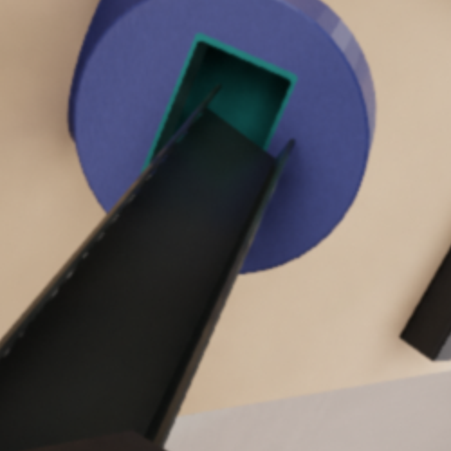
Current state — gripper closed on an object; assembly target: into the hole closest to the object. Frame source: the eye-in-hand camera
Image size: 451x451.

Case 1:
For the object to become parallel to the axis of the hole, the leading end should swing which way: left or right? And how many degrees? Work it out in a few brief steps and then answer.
Leading end at (212, 170)
50 mm back along its center line: (167, 240)
If it were straight, that would be at (163, 238)
The difference has a component of 3.8 px right
At about 4.77 px/mm, that's 3.8 / 4.77 = 0.8 mm
Its tail end leans asin(0.8 / 50) = 1° that way, so its leading end points left
Answer: Right, 1°
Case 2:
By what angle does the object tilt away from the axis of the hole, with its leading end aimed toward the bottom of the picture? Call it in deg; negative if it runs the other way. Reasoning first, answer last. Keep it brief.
Leading end at (212, 170)
50 mm back along its center line: (167, 240)
If it were straight, that would be at (163, 238)
The difference has a component of 2.0 px toward the bottom of the picture
At about 4.67 px/mm, that's 2.0 / 4.67 = 0.4 mm
Its tail end leans asin(0.4 / 50) = 0° that way
Answer: 0
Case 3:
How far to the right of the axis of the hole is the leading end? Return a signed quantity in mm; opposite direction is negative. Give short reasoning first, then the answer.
Leading end at (212, 170), hole at (214, 131)
Gap along the axis ≈ 0.4 mm
Pushed straight in, it lands at (213, 169)
Its miss has a component of 1.3 px left
Scale that way ≈ 3.99 px/mm
Offset = 1.3 / 3.99 = 0.3 mm
Answer: -0.3
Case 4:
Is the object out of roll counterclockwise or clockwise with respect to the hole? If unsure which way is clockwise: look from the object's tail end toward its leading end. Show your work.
Across its leading end, its midline runs from (174, 141) to (251, 199)
Matched to the hole, that would run from (169, 150) to (256, 189)
So it's rolled about 14° clockwise
Answer: Clockwise
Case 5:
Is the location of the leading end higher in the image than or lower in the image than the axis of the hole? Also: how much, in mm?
Lower, 9.7 mm
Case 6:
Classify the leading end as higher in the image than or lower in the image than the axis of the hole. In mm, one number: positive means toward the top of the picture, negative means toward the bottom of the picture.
-9.7
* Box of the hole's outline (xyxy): [141, 39, 292, 222]
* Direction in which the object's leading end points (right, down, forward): [0.28, -0.17, 0.95]
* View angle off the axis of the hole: 19°
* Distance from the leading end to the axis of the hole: 9.7 mm
